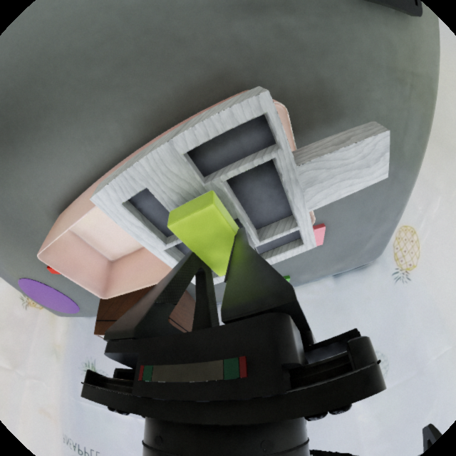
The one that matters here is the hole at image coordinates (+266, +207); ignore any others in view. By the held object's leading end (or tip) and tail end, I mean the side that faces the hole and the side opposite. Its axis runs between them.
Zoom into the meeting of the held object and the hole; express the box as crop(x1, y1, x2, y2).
crop(50, 40, 310, 300)
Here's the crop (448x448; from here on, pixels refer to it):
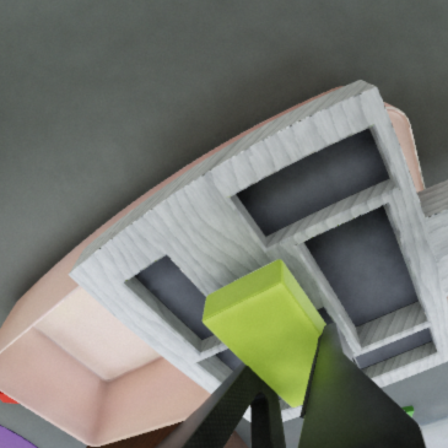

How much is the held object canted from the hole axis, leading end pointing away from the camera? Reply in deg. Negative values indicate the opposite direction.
1.6

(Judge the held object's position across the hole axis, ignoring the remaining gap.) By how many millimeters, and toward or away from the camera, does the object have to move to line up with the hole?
4.1 mm toward the camera.
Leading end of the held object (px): (286, 331)
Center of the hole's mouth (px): (373, 289)
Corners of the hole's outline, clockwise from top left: (295, 246), (389, 203), (429, 322), (360, 350)
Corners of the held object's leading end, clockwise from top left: (204, 294), (280, 255), (351, 360), (290, 384)
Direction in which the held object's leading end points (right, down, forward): [-0.09, -0.70, 0.71]
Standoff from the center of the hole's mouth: 7.3 mm
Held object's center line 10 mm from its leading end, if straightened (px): (288, 352)
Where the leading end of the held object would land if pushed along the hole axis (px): (284, 317)
